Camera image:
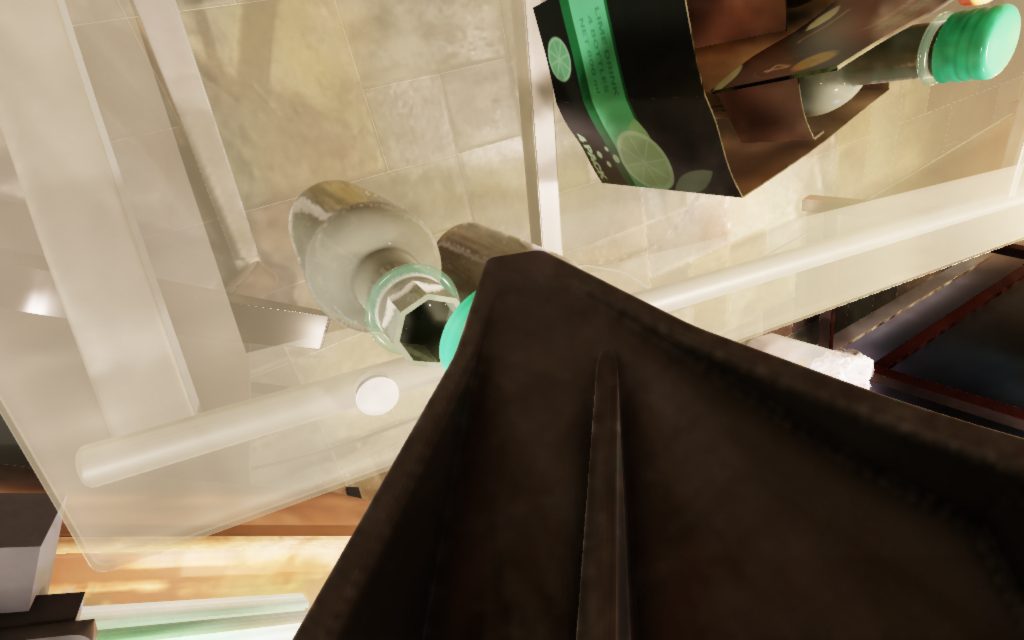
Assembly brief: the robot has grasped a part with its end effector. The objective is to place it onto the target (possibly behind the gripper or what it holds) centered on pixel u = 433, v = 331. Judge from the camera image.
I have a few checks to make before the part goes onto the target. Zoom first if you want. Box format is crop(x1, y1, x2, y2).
crop(370, 180, 590, 400)
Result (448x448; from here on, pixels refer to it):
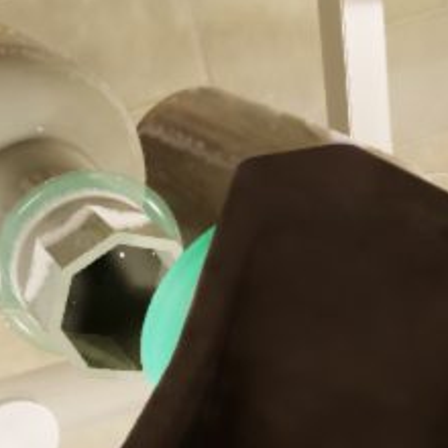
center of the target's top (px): (130, 308)
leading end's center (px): (246, 311)
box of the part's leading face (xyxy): [139, 201, 342, 412]
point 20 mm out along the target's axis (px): (188, 373)
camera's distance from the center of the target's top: 12.4 cm
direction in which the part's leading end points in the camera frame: [-0.58, -0.48, 0.66]
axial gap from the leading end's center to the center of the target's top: 21 mm
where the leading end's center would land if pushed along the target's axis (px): (177, 253)
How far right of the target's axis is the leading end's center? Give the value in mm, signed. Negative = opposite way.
6
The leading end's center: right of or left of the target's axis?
right
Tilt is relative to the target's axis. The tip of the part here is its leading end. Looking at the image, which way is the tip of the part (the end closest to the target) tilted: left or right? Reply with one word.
left
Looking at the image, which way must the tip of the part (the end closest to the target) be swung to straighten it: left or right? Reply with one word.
right
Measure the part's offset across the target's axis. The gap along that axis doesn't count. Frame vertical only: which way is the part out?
Toward the top
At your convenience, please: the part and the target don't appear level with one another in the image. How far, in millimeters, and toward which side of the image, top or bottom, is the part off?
Toward the top, 6 mm
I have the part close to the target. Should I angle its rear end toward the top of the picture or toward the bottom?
Top
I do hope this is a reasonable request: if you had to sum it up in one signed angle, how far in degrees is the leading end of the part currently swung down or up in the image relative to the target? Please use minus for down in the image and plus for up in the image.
+12°
